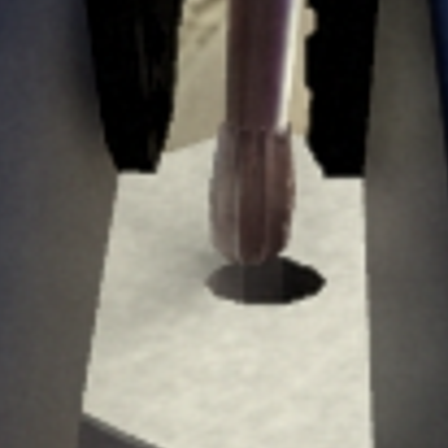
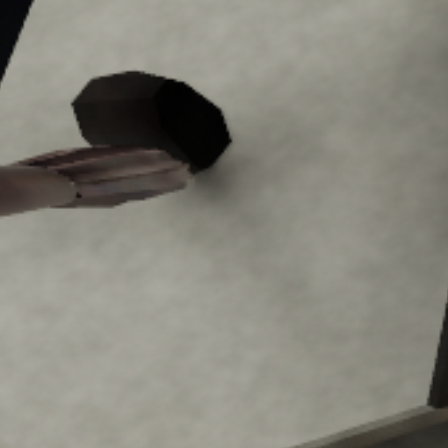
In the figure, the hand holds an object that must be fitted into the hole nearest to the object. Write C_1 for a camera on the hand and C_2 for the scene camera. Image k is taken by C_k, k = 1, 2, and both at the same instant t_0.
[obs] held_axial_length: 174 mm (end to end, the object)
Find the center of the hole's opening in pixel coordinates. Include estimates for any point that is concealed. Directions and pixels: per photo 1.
(265,280)

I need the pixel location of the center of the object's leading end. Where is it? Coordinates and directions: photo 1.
(250,258)

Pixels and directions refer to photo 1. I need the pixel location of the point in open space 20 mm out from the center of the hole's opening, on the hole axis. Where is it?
(267,124)

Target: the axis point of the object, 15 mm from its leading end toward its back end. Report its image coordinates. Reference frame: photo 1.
(250,139)

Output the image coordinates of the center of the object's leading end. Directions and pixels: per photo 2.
(157,164)

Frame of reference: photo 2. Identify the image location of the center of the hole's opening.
(150,128)

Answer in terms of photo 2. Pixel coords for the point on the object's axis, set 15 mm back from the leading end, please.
(57,186)

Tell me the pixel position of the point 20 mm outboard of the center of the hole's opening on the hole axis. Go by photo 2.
(20,138)

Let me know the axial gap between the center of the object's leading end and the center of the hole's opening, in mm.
1 mm

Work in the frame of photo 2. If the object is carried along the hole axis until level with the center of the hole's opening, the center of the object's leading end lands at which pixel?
(163,164)

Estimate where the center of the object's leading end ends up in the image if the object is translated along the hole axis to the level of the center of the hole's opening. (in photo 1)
(250,265)

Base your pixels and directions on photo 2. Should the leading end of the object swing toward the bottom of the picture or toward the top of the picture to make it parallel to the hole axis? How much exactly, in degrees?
down, 3°

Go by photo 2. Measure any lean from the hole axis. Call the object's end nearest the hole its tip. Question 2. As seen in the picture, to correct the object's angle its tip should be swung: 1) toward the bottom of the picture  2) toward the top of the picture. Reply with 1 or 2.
1

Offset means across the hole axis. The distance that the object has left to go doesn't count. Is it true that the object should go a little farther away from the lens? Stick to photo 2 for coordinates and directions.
Yes

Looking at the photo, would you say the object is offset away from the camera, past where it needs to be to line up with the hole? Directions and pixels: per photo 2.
No

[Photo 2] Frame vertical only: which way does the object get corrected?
Toward the top
